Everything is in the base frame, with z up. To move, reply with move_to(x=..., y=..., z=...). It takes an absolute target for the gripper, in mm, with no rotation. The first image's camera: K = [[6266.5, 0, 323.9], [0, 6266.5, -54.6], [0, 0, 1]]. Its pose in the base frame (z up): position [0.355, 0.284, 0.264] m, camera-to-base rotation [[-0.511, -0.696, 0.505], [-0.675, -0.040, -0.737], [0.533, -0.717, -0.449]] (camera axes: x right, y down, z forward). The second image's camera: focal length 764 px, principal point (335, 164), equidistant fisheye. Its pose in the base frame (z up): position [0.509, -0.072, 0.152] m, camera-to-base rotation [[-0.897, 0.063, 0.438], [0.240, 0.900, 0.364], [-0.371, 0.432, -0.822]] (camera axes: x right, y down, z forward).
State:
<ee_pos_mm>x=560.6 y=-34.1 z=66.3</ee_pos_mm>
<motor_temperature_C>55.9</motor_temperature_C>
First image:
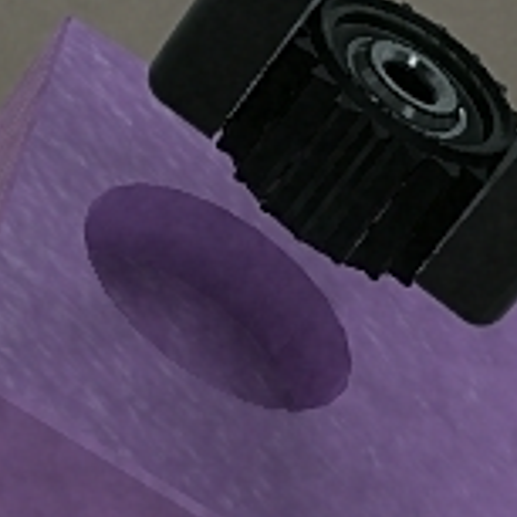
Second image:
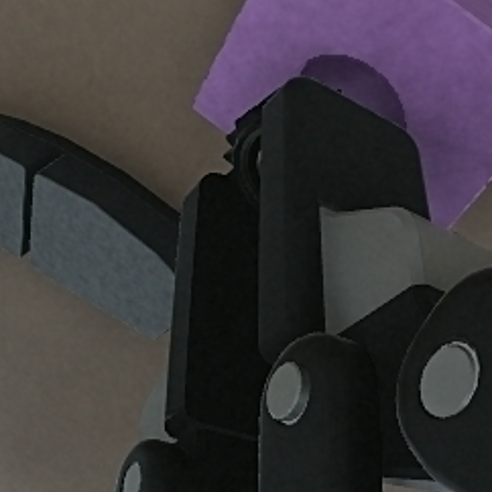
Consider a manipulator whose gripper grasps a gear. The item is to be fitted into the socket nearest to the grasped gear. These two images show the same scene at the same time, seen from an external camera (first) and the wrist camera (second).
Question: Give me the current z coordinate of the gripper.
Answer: 66.3
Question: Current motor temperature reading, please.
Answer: 55.9 C
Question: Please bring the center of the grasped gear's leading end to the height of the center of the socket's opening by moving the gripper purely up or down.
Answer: move_to(x=560.6, y=-34.1, z=54.6)
